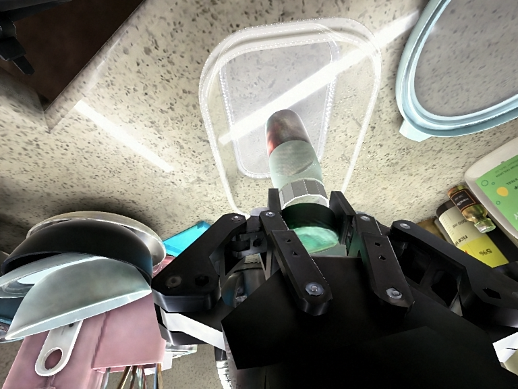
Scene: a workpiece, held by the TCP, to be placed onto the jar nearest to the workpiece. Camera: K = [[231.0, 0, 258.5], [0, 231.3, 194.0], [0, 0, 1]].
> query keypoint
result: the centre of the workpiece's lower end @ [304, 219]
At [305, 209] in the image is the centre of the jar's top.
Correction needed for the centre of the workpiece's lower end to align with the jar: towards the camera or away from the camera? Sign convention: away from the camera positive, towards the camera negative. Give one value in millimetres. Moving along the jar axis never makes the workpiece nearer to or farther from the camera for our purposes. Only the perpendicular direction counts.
3.5
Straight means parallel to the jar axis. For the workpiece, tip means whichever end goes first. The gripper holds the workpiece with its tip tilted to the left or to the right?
The tip is tilted to the right.
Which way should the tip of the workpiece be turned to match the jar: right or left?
Left
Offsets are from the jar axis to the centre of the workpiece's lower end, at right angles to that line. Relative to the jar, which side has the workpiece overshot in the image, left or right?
Left
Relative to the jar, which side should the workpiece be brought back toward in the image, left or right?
Right
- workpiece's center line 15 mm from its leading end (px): [306, 238]
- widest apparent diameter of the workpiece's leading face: 60 px
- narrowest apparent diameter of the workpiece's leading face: 32 px
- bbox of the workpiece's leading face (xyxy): [275, 201, 335, 233]
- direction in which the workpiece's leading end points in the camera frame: [0.04, -0.79, 0.61]
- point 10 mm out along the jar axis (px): [308, 220]
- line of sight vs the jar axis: 57°
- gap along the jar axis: 10.4 mm
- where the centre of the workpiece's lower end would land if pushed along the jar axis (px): [301, 207]
